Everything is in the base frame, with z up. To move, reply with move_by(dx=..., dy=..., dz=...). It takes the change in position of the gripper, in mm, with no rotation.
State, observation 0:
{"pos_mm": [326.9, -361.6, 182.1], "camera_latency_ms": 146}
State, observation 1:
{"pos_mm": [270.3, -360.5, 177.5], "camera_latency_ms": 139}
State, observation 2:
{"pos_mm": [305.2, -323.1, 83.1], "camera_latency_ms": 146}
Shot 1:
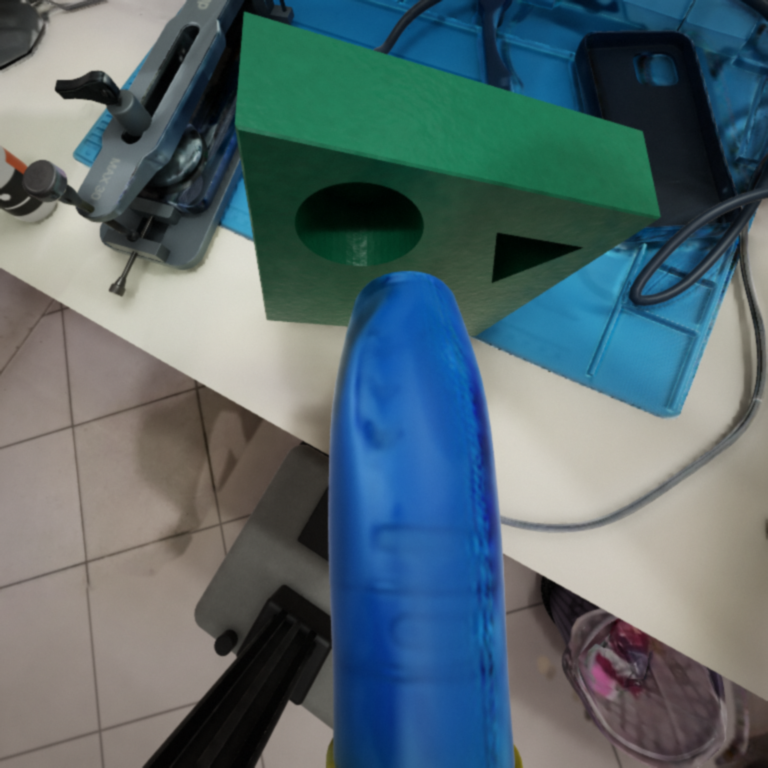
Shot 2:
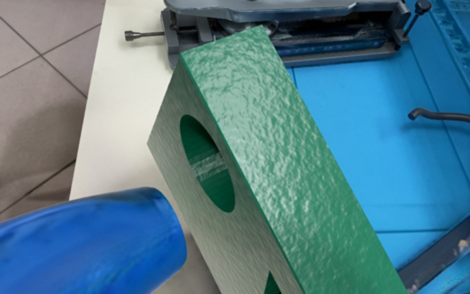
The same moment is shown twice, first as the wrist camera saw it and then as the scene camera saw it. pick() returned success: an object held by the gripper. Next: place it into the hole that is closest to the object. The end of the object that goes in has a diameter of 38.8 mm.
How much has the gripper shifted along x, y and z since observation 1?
[34.9, 37.4, -94.4]
